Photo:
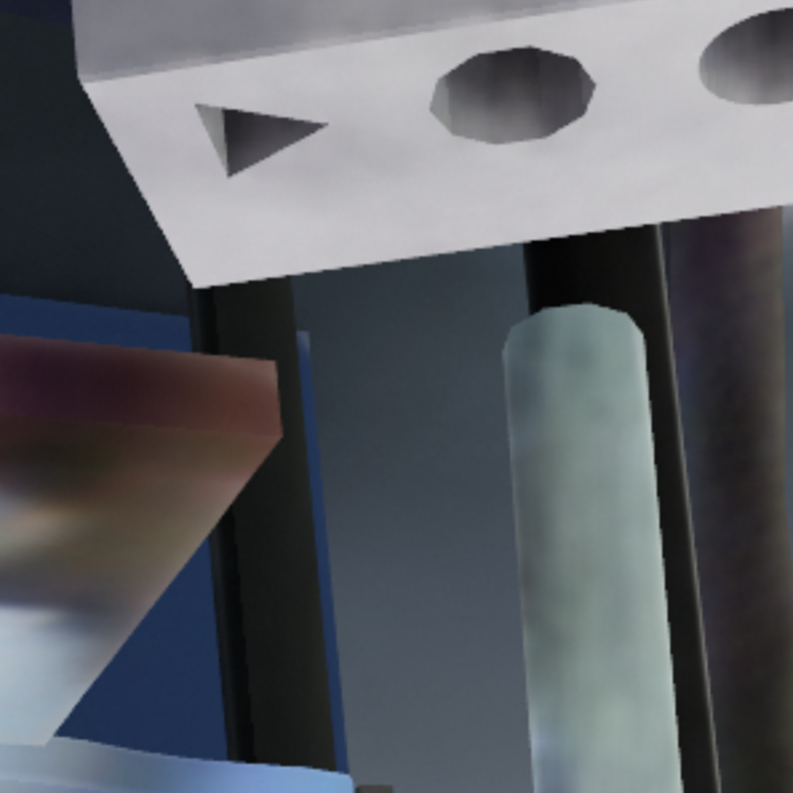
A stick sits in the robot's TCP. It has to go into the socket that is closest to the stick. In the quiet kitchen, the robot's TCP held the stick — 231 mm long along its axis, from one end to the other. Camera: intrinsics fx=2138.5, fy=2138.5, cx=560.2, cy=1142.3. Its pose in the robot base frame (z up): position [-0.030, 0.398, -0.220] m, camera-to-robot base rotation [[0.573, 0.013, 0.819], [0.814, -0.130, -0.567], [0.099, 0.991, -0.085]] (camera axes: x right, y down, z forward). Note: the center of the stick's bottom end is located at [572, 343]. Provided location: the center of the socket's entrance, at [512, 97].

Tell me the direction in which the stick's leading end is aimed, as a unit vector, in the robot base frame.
[0.10, -0.03, -0.99]

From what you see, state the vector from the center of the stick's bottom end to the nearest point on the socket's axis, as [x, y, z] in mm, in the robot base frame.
[-5.6, -0.2, 0.0]

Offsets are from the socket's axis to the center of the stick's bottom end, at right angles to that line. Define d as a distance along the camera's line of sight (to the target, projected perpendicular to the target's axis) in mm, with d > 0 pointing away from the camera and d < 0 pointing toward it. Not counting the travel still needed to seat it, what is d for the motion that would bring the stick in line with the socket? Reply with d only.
-5

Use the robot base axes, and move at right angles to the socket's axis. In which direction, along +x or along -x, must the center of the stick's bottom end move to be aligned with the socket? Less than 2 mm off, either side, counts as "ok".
-x

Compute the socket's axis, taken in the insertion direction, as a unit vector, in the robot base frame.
[0.00, 0.00, -1.00]

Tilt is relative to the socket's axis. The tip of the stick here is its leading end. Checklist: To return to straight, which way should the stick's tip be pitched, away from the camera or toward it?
The tip should be pitched 6° toward the camera.

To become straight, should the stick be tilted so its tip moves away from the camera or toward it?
It should be tilted so its tip moves toward the camera.

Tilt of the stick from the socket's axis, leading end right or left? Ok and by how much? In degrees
1° right

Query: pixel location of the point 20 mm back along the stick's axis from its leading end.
[588, 546]

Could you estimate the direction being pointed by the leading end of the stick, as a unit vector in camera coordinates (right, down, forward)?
[-0.07, -0.98, 0.18]

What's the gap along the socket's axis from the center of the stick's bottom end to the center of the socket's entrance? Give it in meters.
0.021 m

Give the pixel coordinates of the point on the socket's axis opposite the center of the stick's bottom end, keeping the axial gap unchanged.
[535, 324]

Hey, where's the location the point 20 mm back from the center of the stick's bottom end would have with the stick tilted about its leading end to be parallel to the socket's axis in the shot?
[594, 554]

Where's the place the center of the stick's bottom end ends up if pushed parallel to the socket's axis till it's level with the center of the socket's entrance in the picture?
[549, 121]
